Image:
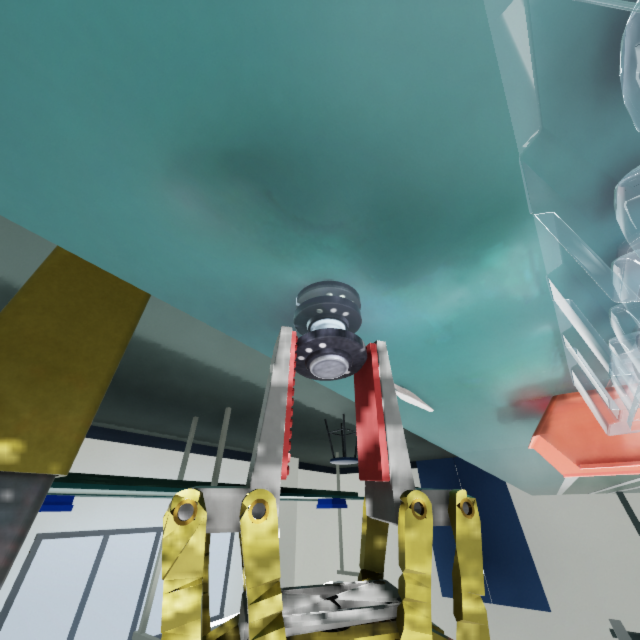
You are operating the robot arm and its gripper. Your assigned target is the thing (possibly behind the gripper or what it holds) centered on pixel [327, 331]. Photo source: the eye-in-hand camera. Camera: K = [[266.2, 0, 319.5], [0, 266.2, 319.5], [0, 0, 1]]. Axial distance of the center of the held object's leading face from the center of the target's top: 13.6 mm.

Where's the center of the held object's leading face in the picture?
(328, 352)

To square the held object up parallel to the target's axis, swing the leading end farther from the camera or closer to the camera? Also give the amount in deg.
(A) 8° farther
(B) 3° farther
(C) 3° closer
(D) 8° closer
D

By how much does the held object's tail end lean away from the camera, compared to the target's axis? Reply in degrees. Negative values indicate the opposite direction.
-8

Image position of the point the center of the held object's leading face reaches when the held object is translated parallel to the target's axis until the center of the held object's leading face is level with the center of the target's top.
(327, 328)

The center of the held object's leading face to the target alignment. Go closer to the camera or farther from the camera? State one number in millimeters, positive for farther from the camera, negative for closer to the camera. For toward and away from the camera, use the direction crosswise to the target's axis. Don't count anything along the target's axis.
2.9

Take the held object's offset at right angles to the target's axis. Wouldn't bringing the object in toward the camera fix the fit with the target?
No

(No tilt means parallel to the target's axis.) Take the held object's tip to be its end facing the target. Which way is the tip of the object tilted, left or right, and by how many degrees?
Left, 2 degrees

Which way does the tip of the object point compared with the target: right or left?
Left

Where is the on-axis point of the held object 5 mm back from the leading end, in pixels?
(328, 360)

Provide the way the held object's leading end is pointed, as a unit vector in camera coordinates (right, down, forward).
[-0.03, -0.73, 0.68]

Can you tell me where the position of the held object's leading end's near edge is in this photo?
(327, 327)
